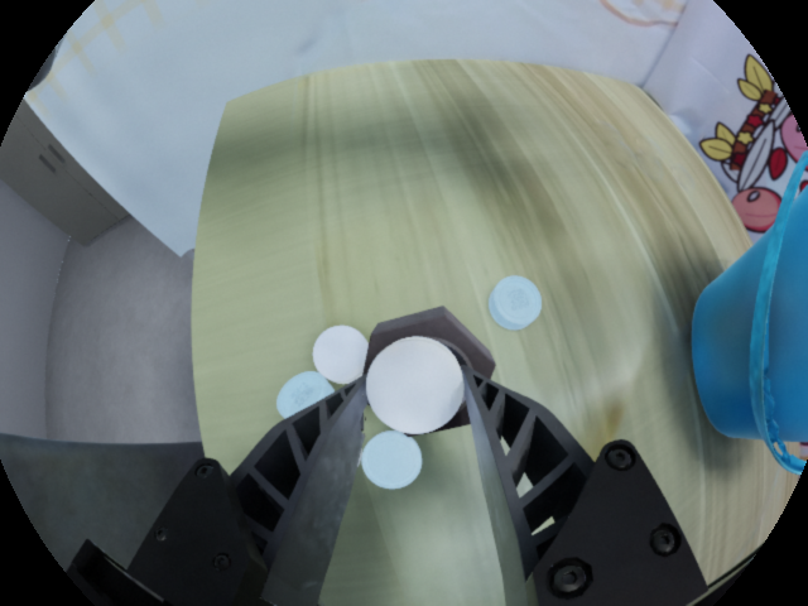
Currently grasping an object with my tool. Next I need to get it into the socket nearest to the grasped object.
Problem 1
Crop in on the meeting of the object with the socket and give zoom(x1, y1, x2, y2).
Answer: zoom(310, 260, 510, 460)
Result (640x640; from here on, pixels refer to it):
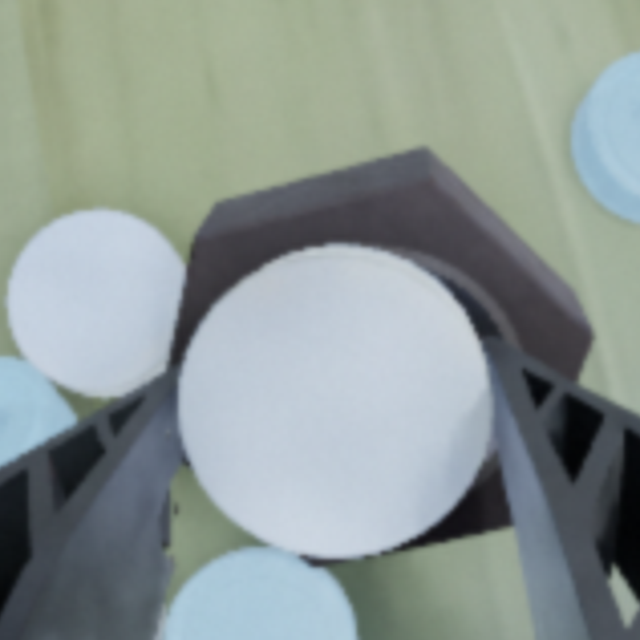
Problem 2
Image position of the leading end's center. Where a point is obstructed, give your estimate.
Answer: (341, 388)
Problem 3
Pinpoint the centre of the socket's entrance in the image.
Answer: (366, 395)
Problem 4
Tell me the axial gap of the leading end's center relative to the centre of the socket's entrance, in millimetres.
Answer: 5.0 mm
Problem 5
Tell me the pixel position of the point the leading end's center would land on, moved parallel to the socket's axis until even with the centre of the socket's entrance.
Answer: (343, 368)
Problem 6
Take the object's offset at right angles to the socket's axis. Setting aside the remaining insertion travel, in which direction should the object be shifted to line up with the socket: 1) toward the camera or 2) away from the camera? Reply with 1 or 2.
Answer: 2
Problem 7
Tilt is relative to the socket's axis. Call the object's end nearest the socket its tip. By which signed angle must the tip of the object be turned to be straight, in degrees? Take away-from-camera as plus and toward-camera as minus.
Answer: -15°
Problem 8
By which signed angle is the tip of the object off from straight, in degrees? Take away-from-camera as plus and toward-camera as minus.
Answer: +15°
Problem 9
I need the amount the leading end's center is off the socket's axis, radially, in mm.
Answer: 4.4 mm
